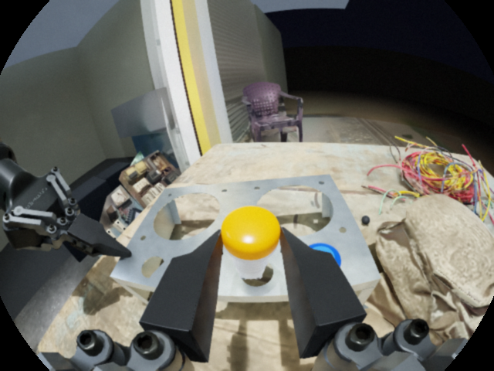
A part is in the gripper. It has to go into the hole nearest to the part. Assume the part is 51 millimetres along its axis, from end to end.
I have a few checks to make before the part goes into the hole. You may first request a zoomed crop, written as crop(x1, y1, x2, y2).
crop(190, 190, 310, 310)
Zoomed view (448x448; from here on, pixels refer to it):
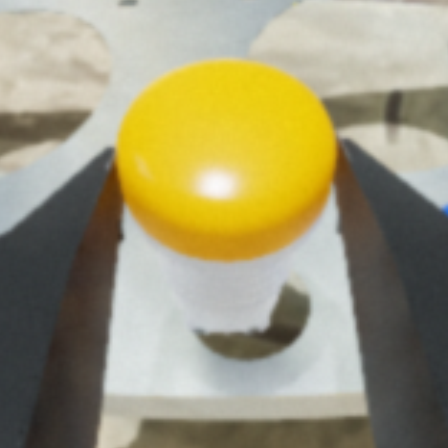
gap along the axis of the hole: 2.2 mm
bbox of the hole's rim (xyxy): [190, 258, 310, 360]

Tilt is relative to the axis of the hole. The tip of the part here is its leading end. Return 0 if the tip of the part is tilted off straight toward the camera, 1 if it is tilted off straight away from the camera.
1
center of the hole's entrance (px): x=249, y=307

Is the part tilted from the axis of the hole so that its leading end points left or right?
left
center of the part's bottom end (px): x=226, y=307

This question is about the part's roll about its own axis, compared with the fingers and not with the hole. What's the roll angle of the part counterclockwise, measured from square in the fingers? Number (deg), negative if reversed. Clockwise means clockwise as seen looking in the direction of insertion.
0
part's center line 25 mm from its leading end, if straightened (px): x=204, y=221
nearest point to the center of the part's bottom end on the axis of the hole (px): x=248, y=301
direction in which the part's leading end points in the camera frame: [0.02, 0.79, 0.61]
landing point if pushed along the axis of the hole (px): x=227, y=313
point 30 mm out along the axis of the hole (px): x=228, y=202
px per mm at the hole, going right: 5.7
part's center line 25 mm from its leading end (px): x=226, y=233
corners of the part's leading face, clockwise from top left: x=186, y=279, x=264, y=278, x=267, y=335, x=186, y=337
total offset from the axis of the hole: 4.0 mm
